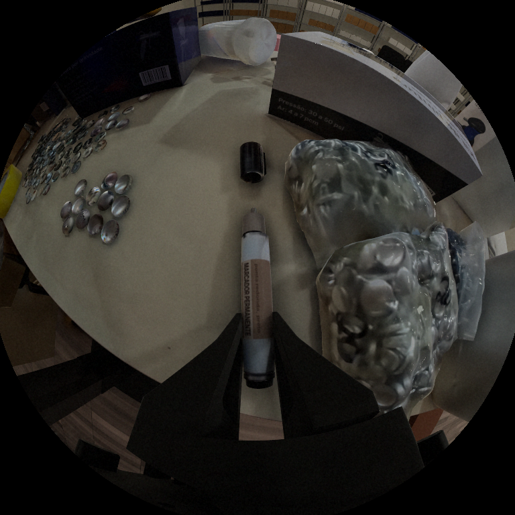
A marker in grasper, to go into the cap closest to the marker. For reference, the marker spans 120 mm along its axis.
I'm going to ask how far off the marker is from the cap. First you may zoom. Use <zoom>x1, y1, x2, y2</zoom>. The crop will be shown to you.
<zoom>200, 150, 320, 270</zoom>
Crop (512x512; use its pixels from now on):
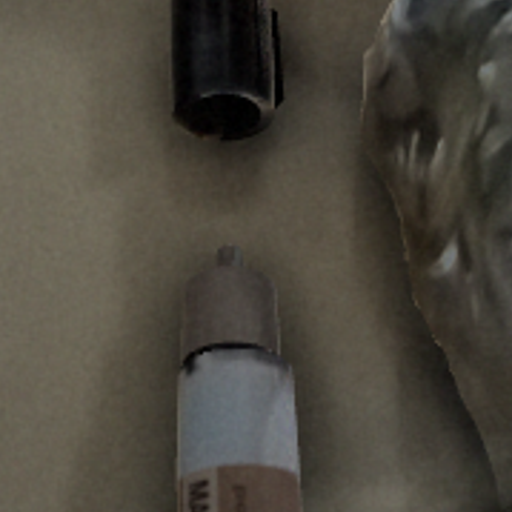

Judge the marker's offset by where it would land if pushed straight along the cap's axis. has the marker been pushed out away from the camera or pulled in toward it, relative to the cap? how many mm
pushed out away from the camera, 2.7 mm

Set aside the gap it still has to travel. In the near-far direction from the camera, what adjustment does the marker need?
Move it nearer the camera.

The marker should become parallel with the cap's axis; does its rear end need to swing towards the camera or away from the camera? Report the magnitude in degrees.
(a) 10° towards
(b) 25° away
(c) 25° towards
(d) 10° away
d

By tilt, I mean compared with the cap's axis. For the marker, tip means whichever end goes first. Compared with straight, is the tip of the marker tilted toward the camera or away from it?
The tip is tilted 10° away from the camera.
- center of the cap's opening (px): x=223, y=115
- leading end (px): x=228, y=246
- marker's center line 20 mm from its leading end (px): x=231, y=346
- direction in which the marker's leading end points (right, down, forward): [-0.03, -0.94, 0.35]
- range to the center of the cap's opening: 15.0 cm
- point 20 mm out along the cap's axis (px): x=226, y=208
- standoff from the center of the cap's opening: 26.2 mm
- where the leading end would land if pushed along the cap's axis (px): x=225, y=123
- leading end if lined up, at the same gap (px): x=227, y=240
